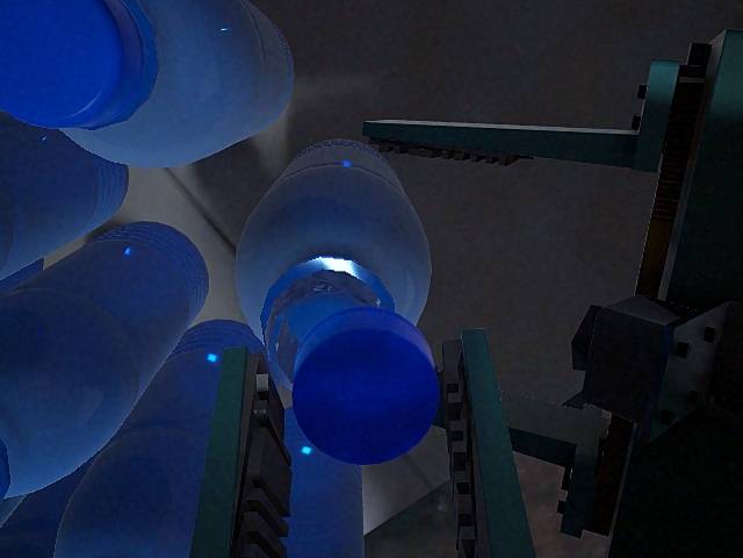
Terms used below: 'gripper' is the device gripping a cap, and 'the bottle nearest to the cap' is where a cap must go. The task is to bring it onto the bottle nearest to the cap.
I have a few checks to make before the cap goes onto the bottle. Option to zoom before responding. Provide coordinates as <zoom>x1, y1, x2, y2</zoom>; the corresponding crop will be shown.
<zoom>160, 228, 490, 558</zoom>
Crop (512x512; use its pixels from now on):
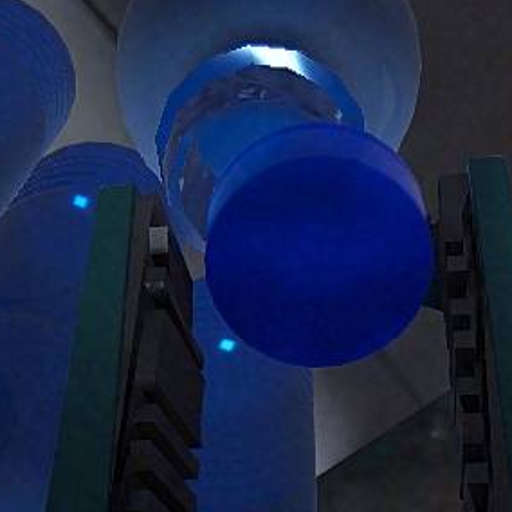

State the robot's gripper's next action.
Move the cap 8 mm to the left and 5 mm nearer to the camera. Then guide it straight on.
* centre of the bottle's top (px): [258, 187]
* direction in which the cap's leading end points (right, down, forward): [-0.04, -0.28, 0.96]
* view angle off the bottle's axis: 22°
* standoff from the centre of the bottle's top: 1 mm
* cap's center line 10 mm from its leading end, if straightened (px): [317, 257]
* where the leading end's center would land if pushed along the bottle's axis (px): [316, 221]
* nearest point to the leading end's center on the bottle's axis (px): [258, 190]
